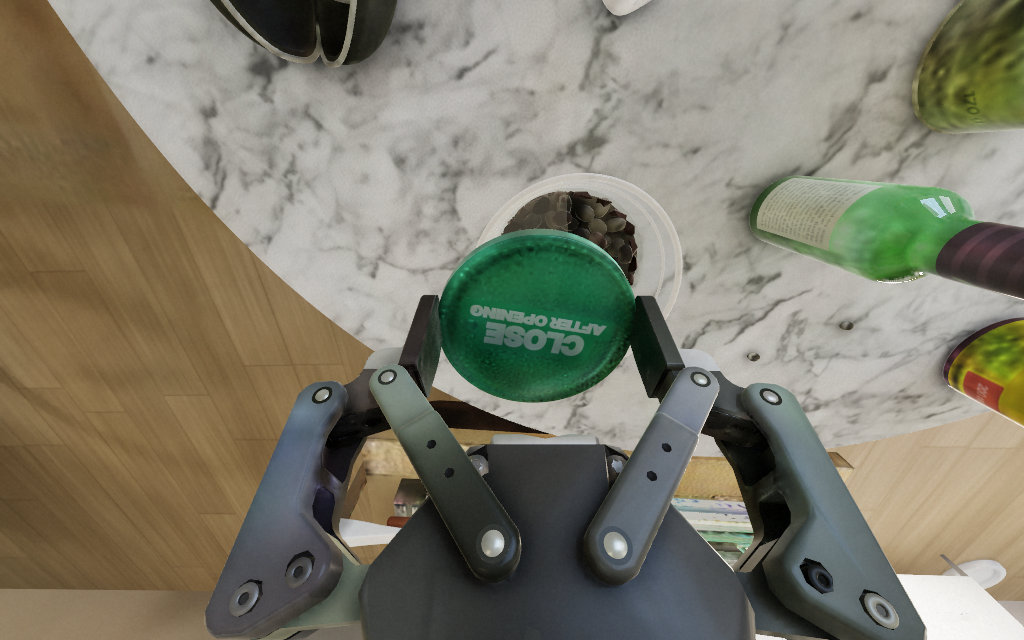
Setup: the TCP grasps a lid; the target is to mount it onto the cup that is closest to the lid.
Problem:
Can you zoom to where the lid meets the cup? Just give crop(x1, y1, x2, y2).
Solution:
crop(330, 80, 760, 510)
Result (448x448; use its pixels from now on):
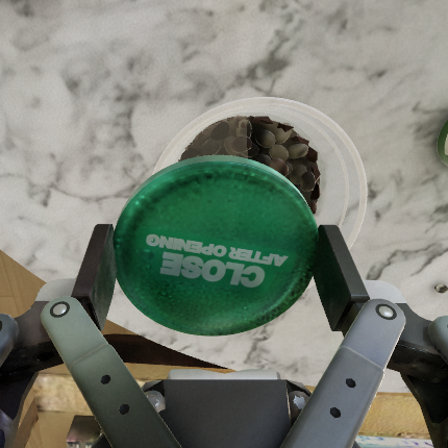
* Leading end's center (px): (213, 253)
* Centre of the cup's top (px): (255, 216)
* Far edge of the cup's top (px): (272, 303)
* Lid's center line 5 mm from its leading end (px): (214, 260)
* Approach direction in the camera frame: [0.02, -0.45, 0.89]
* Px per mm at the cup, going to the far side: 2.1
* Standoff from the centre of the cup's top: 11.1 mm
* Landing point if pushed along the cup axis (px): (212, 242)
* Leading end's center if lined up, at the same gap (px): (259, 225)
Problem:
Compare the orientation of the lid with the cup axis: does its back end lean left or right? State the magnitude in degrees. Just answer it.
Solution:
Left, 1°
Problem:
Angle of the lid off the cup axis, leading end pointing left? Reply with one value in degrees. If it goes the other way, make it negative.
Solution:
-1
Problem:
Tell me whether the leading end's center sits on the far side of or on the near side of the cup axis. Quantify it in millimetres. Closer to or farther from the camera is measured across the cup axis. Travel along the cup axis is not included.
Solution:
Far side, 8.0 mm
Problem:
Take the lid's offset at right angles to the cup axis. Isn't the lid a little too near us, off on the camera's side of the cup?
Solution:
No
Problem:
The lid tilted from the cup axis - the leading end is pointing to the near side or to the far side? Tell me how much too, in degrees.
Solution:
Near side, 6°
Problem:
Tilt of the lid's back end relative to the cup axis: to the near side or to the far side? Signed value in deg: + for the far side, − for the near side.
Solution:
6
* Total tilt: 6°
